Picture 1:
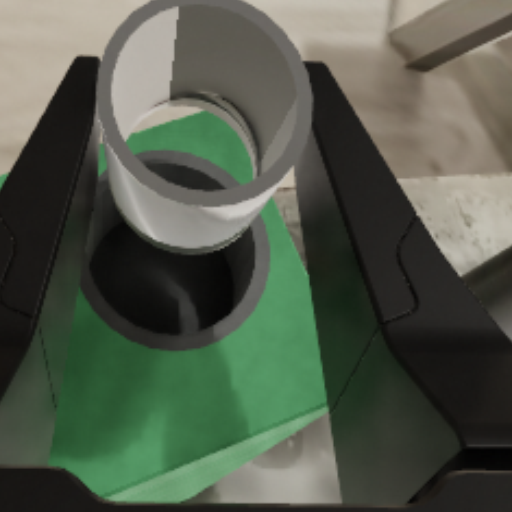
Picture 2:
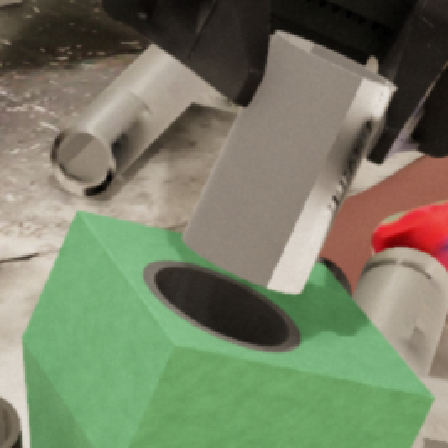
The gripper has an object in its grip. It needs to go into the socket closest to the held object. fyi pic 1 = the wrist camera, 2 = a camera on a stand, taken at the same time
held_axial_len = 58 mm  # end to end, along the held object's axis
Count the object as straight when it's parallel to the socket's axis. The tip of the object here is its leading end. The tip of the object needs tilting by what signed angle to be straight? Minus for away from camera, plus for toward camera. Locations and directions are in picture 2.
-10°
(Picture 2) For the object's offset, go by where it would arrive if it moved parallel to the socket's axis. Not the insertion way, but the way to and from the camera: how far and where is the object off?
11.1 mm too close to the camera
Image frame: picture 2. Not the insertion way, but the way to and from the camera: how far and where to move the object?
11.1 mm farther from the camera
